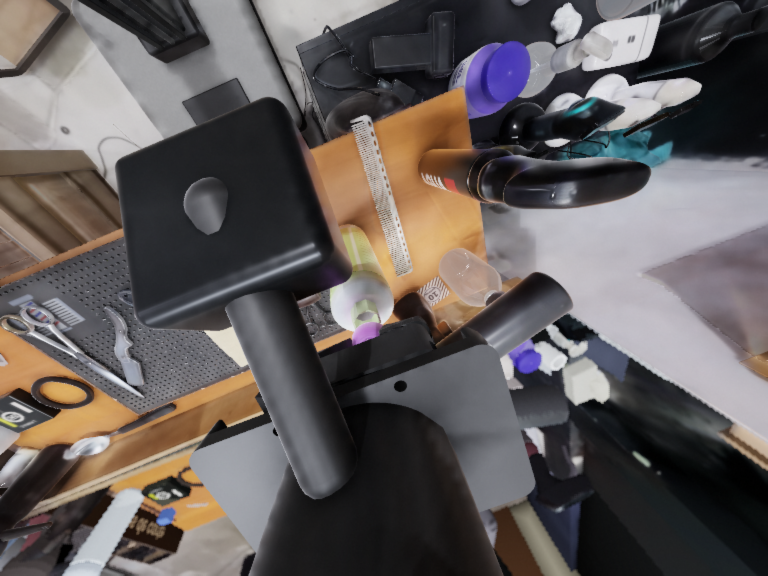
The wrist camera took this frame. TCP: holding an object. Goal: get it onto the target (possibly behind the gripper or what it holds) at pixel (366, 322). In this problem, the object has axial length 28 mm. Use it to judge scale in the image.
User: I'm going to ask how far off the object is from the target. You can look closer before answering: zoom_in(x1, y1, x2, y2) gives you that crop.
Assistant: zoom_in(320, 270, 420, 370)
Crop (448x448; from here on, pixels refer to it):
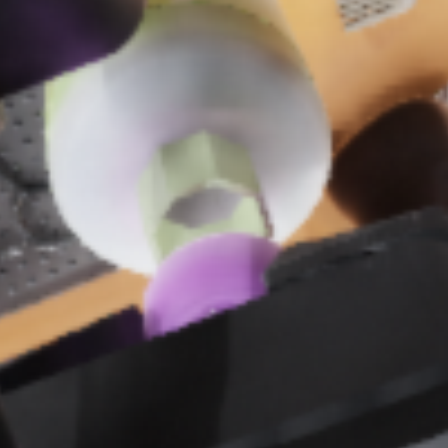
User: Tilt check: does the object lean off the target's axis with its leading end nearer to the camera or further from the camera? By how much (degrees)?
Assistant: nearer, 0.2°
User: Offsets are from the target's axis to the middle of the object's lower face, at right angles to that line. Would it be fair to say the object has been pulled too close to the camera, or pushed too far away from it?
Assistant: pushed
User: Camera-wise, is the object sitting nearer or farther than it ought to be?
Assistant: farther
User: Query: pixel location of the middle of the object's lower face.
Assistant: [225, 295]
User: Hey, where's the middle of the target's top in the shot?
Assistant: [210, 234]
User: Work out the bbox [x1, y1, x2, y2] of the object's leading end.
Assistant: [143, 228, 306, 357]
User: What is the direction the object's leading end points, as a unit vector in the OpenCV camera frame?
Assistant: [-0.17, -0.48, 0.86]
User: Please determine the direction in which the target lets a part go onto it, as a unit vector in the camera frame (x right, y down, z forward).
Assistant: [-0.20, -0.47, 0.86]
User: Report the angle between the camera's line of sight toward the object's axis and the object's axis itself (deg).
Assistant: 40.5°
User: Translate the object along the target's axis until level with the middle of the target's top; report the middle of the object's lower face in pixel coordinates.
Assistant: [220, 273]
